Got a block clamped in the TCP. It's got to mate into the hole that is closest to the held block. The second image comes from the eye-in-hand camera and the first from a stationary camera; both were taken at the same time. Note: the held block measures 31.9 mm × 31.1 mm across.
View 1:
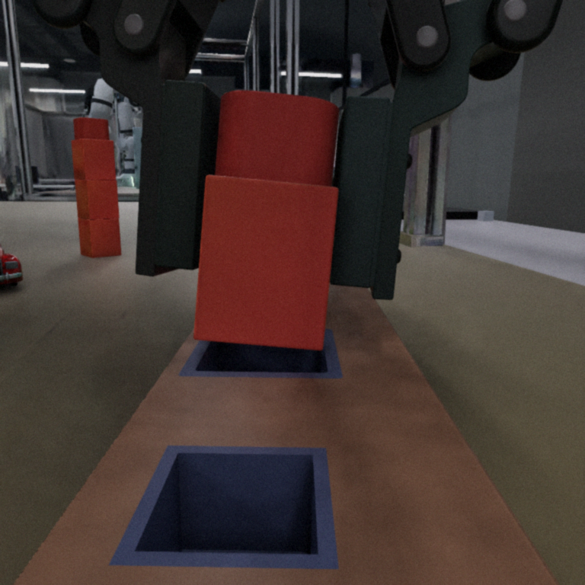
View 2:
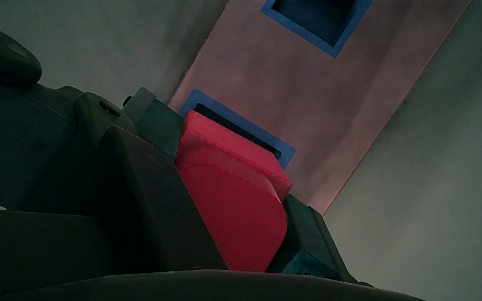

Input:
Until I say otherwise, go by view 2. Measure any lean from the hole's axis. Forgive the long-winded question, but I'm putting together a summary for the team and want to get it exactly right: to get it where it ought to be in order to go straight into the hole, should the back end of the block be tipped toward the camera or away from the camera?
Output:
Away
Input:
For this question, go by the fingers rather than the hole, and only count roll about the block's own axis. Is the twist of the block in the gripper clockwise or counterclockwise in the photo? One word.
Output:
counterclockwise
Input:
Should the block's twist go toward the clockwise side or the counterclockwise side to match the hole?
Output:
clockwise
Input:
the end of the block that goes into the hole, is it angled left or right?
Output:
left
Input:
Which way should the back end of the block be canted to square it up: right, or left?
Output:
It should be canted left.
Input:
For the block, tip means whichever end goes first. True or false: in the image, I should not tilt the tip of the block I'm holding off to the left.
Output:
True
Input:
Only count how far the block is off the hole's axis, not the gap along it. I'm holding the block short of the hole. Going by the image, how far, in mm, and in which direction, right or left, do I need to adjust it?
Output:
1.4 mm, right
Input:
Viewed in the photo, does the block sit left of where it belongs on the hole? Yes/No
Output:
Yes
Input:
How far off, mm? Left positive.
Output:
1.4 mm
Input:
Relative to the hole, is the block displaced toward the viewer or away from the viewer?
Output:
Away from the viewer
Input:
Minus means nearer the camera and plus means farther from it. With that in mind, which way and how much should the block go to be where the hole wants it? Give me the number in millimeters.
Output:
-0.7 mm
